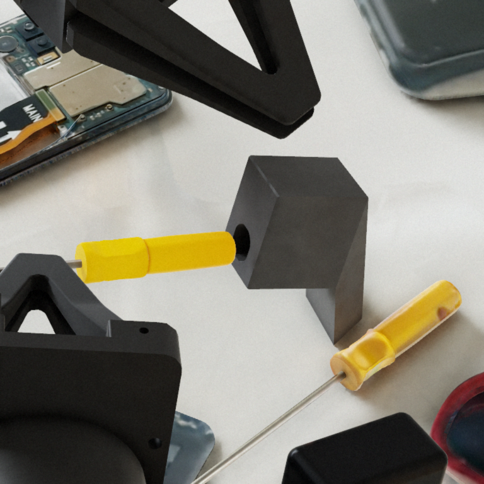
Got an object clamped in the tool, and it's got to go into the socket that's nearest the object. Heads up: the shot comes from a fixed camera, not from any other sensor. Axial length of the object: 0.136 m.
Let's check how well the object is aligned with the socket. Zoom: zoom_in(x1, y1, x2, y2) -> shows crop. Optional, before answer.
zoom_in(110, 170, 310, 370)
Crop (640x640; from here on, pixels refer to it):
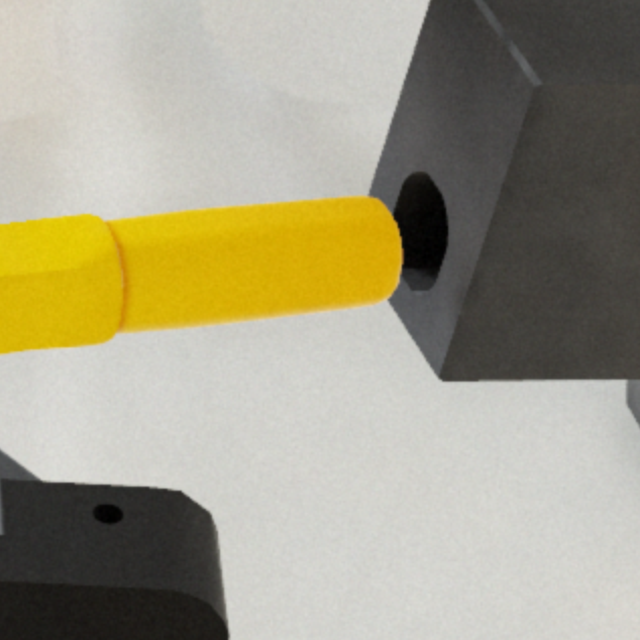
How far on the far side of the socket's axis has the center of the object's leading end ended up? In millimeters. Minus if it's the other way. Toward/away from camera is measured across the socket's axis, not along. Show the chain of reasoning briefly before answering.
Leading end at (388, 248), socket at (419, 232)
Gap along the axis ≈ 7.6 mm
Pushed straight in, it lands at (455, 248)
Its miss has a component of 35.5 px nearer to the camera
Scale that way ≈ 4.53 px/mm
Offset = 35.5 / 4.53 = 7.8 mm
Answer: -7.8
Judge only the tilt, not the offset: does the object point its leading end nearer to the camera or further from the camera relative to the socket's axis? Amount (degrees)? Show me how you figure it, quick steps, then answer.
If it were straight, the object would be seen about 63° from end-on
It's seen about 68° from end-on
Its tail end leans 68 - 63 = 5° further from the camera, so its leading end points nearer to the camera
Answer: Nearer, 5°
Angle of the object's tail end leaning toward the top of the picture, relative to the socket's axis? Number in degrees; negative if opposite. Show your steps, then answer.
Leading end at (388, 248)
30 mm back along its center line: (110, 278)
If it were straight, that would be at (119, 248)
The difference has a component of 30.3 px toward the bottom of the picture
At about 10.07 px/mm, that's 30.3 / 10.07 = 3.0 mm
Its tail end leans asin(3.0 / 30) = 6° that way, so its leading end points toward the top of the picture
Answer: -6
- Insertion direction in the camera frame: [0.89, 0.00, 0.46]
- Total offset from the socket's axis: 8.0 mm
